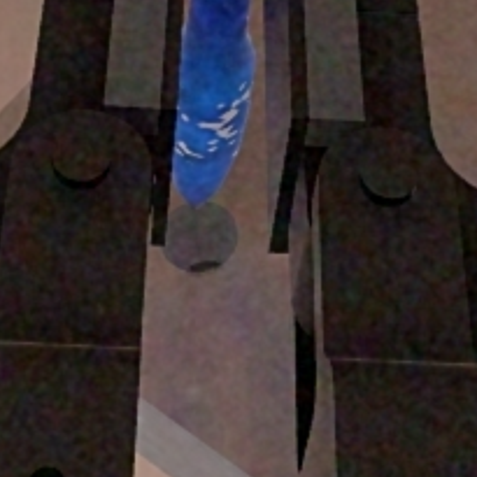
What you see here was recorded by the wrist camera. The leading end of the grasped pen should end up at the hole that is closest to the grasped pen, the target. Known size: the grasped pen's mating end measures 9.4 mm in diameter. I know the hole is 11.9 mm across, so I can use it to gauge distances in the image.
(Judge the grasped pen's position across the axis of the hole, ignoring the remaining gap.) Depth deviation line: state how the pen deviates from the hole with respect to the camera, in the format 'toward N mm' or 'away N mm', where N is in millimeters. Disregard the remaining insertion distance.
away 1 mm

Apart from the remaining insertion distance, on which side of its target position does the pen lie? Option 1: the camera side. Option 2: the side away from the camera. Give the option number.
2

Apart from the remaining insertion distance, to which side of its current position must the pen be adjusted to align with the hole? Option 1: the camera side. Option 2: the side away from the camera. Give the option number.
1

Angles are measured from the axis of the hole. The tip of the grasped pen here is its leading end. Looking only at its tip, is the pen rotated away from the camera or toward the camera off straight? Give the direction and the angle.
Away from the camera, 8.5°

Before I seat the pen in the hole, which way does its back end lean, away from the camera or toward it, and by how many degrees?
Toward the camera, by 8.5 degrees.

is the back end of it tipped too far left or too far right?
right
